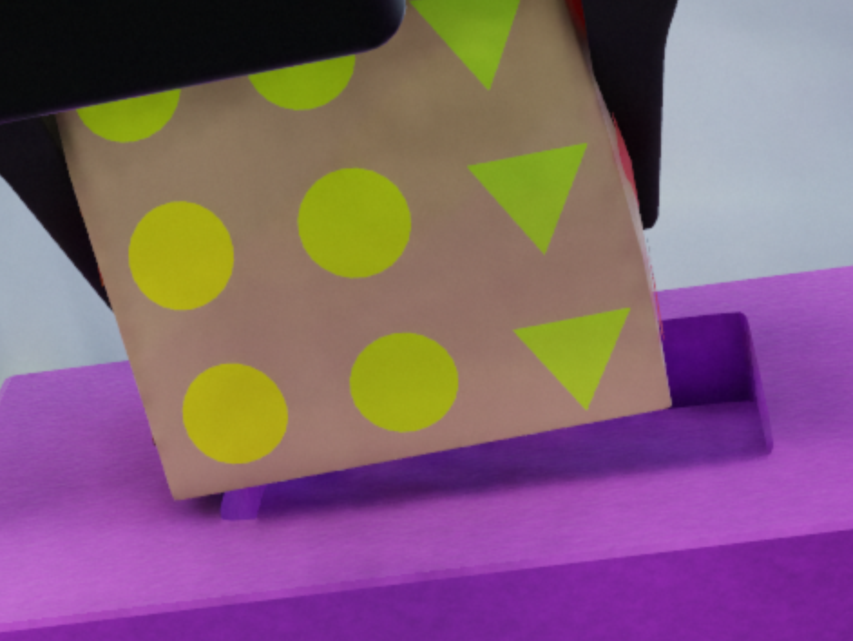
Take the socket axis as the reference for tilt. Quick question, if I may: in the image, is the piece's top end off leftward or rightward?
It is off 3.5° leftward.
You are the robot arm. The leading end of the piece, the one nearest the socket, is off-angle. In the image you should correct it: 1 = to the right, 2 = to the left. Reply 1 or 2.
2
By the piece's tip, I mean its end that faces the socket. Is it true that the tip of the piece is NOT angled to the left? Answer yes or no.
yes
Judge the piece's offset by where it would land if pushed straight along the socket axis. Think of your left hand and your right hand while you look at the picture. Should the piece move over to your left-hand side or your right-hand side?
It should move over to the right-hand side.
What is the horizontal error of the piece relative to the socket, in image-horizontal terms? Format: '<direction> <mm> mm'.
left 8.2 mm
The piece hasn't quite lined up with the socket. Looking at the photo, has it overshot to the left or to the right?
It has overshot to the left.
